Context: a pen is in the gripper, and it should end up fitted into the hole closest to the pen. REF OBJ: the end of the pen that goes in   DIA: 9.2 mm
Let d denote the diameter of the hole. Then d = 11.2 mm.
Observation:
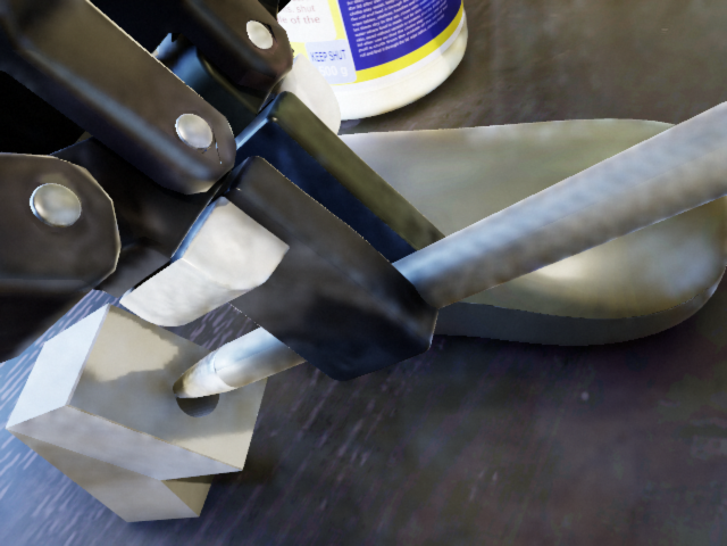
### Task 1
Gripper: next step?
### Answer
Tilt the pen's tail end 3 degrees toward the bottom of the picture and 3 degrees toward the viewer, pivoting on its leading end. Shift the pen 2.0 mm toward the bottom of the picture and 4.1 mm away from the viewer. Then push it straight in.

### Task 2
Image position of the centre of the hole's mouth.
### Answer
(197, 392)

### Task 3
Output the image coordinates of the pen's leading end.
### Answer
(180, 388)

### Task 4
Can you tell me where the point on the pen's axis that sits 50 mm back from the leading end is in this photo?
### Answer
(322, 326)

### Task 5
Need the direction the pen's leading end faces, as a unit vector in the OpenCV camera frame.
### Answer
[-0.68, 0.33, 0.66]

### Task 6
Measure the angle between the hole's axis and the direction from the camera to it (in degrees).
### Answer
29 degrees

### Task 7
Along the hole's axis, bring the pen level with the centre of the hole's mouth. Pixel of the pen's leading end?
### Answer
(179, 389)

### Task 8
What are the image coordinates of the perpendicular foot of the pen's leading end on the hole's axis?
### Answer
(199, 392)
